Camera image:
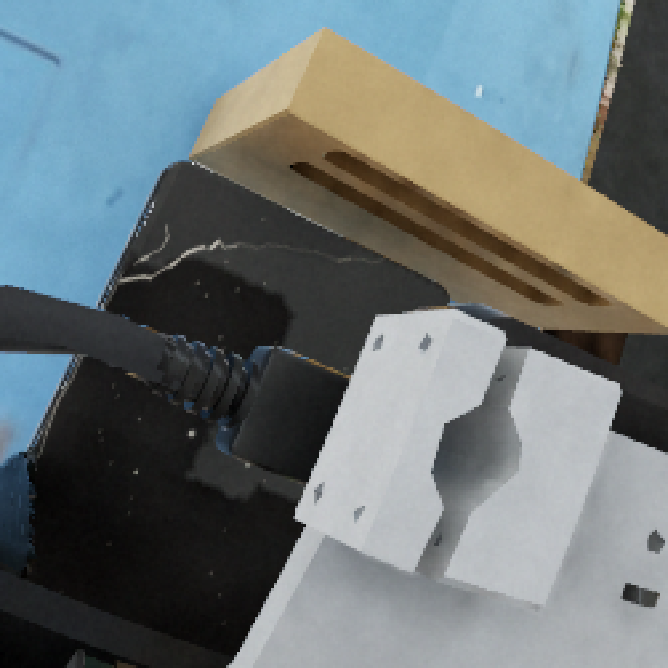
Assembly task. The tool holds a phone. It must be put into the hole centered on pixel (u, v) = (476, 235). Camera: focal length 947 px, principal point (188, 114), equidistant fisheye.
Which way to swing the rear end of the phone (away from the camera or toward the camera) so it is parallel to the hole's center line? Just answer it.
Toward
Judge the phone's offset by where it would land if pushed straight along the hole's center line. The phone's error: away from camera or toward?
Away from the camera.
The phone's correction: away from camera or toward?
Toward the camera.
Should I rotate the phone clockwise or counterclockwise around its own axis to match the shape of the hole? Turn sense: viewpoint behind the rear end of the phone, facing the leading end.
Clockwise
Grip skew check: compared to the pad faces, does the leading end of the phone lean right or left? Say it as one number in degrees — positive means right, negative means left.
0
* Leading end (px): (318, 224)
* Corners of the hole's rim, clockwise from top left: (317, 155), (339, 148), (617, 305), (586, 305)
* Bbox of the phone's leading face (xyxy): [181, 154, 447, 286]
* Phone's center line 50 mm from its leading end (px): (224, 426)
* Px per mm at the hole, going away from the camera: 1.3
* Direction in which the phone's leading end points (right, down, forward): [0.43, -0.89, 0.18]
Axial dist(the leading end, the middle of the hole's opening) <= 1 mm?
No
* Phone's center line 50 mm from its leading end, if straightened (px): (224, 427)
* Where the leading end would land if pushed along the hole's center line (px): (336, 185)
